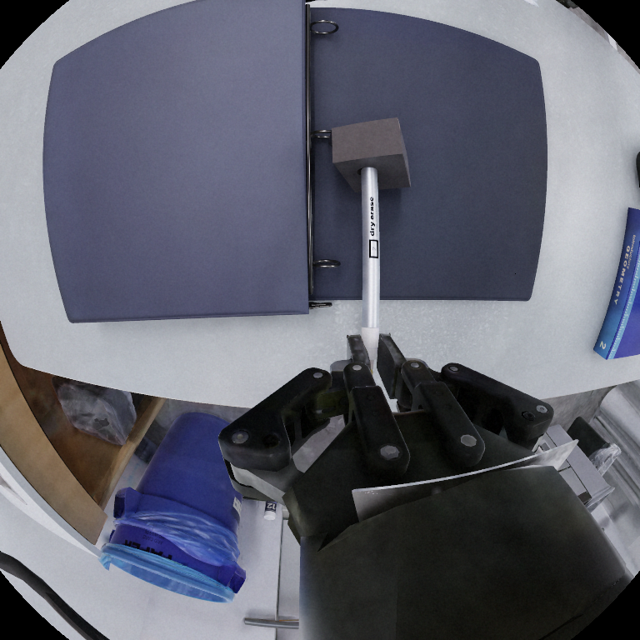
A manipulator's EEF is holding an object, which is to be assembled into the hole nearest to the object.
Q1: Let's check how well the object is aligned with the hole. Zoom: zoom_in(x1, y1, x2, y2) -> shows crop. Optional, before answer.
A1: zoom_in(320, 140, 420, 240)
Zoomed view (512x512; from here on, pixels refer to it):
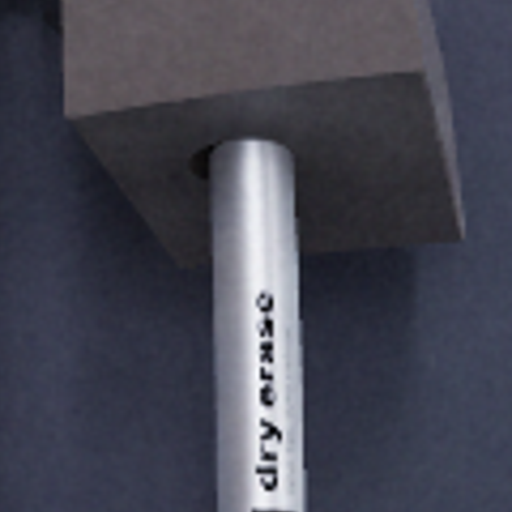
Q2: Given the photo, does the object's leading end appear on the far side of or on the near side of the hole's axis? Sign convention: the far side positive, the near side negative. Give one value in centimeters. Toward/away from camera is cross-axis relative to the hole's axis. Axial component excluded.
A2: -0.43
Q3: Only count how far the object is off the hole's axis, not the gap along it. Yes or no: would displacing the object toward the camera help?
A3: No
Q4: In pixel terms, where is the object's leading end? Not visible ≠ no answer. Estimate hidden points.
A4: (250, 153)
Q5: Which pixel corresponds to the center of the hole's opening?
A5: (236, 164)
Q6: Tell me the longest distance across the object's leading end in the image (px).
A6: 82
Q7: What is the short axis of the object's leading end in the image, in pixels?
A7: 36
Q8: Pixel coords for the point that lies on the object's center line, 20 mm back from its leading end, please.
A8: (256, 296)
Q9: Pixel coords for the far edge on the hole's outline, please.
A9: (238, 185)
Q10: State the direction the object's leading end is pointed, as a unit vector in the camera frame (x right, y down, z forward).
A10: [0.01, -1.00, -0.06]
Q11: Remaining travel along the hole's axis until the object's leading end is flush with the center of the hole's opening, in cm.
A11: 0.08 cm
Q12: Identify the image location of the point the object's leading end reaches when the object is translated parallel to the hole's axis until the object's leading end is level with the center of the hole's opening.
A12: (250, 147)
